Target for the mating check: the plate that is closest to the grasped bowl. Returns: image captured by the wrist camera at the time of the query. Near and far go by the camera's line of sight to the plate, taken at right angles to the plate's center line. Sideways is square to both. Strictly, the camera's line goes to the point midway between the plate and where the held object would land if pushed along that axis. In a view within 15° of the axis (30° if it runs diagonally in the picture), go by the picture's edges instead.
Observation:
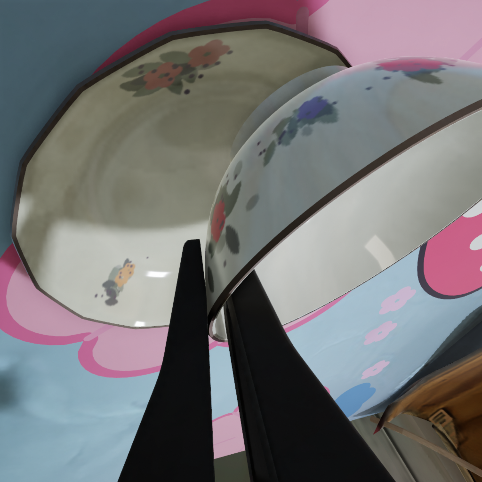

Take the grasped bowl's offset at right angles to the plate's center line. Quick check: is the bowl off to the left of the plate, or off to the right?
It's off to the right.

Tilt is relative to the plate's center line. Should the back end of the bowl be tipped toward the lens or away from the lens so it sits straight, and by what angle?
Toward the lens, 17°

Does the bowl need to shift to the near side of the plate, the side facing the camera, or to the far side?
far
